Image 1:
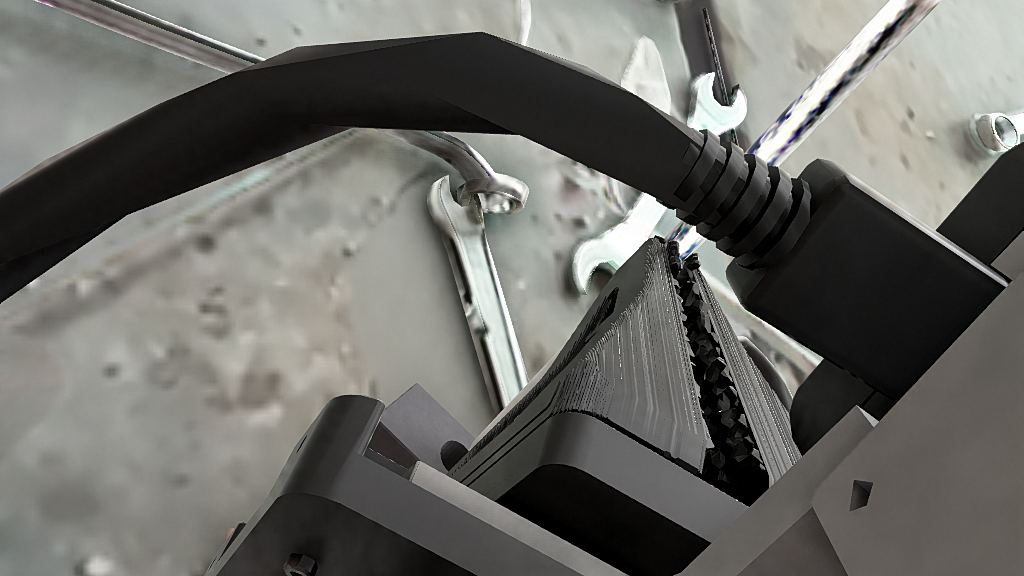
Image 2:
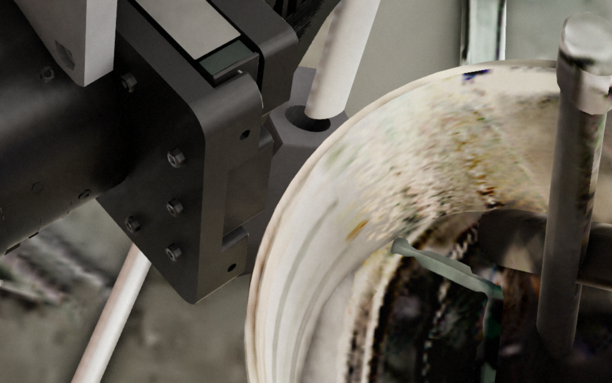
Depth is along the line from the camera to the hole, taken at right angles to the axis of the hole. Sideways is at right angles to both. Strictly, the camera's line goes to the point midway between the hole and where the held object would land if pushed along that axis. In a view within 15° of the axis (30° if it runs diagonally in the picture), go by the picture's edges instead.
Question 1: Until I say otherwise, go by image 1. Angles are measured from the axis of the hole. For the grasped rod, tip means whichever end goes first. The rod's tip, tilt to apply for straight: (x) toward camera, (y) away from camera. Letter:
x
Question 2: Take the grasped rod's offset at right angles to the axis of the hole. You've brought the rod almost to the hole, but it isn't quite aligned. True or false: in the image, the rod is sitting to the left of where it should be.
False
